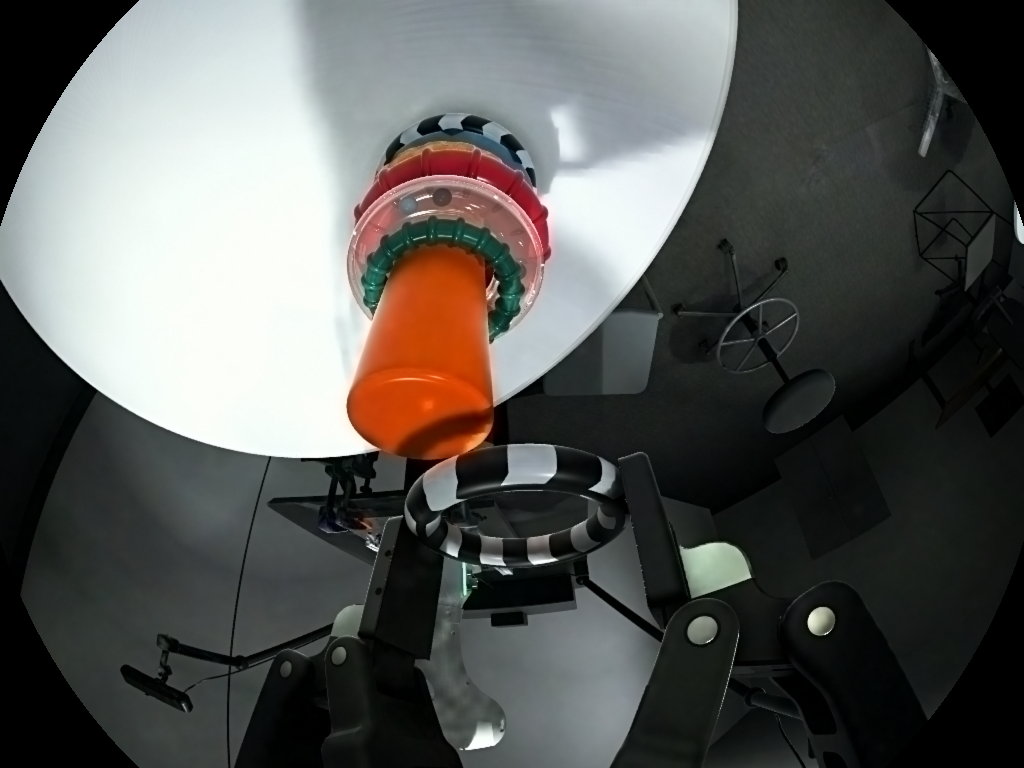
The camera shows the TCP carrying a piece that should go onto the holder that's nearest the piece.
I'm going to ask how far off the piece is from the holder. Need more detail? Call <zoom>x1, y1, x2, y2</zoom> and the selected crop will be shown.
<zoom>220, 190, 780, 750</zoom>
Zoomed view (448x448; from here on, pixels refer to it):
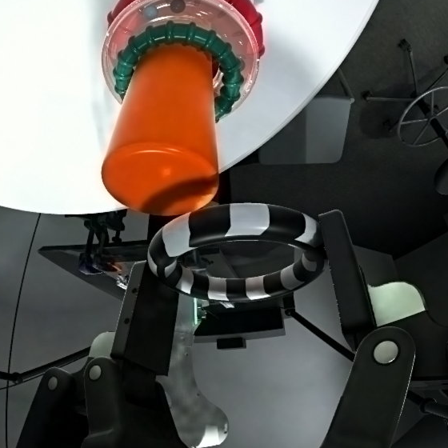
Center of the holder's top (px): (158, 189)
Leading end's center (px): (238, 250)
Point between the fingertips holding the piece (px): (240, 246)
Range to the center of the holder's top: 9.9 cm
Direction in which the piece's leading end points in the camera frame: [-0.04, -0.69, 0.72]
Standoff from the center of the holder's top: 16.6 mm
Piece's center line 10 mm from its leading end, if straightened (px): (240, 277)
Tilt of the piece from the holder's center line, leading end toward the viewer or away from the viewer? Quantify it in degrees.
Away, 5 degrees
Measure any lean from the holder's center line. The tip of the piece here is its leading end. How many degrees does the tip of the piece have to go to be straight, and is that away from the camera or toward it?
5°, toward the camera
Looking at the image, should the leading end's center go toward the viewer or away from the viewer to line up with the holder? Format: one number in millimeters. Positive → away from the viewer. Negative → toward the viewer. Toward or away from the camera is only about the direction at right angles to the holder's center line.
-12.0
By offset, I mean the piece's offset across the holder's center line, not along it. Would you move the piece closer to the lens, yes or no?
Yes
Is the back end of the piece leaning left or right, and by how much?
Left, 2°
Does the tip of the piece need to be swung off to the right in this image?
No.
